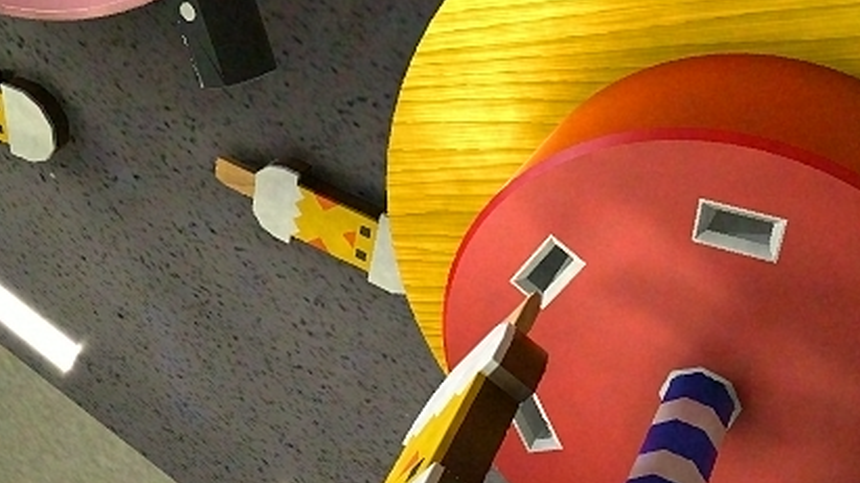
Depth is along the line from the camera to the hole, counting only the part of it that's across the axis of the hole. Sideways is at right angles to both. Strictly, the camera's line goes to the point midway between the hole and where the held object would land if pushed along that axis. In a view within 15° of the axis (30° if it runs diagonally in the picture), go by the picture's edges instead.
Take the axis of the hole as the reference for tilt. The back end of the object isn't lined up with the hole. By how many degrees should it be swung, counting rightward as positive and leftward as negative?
-5°
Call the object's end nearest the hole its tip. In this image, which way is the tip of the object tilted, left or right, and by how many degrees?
Left, 5 degrees
